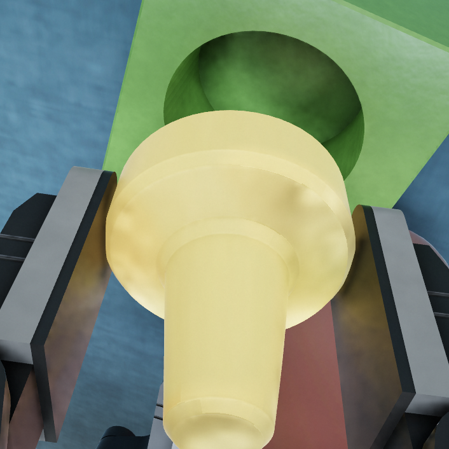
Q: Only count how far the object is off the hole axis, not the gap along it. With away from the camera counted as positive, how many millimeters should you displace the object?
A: -1.8 mm
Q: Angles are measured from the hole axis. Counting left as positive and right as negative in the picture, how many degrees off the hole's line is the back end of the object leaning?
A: -11.3°
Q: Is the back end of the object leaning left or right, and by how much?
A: Right, 11.3°
